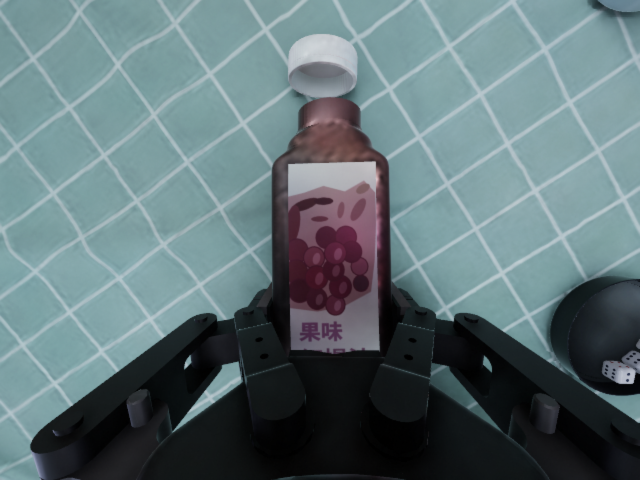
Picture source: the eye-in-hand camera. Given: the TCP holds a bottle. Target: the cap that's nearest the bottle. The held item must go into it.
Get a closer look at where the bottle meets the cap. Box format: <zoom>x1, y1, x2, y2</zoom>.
<zoom>150, 10, 500, 360</zoom>
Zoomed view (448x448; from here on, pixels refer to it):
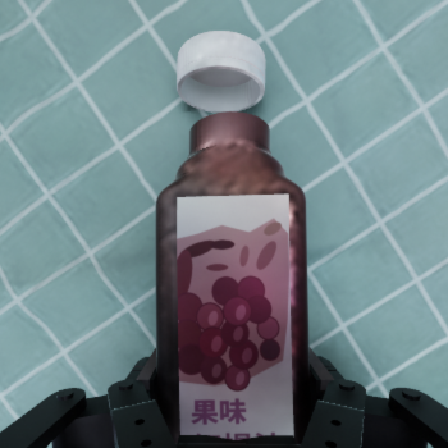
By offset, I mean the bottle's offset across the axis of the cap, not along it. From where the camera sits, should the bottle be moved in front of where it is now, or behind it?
behind
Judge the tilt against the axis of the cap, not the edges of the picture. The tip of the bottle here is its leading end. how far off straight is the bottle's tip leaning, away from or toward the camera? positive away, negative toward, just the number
+9°
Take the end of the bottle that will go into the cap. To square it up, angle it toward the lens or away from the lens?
Toward the lens
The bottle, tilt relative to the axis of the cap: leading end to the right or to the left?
left
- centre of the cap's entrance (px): (220, 92)
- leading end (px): (229, 136)
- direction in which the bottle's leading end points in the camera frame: [-0.02, -1.00, 0.04]
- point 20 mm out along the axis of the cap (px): (219, 137)
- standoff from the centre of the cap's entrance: 22 mm
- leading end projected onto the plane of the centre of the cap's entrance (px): (231, 83)
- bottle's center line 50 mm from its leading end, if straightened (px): (225, 248)
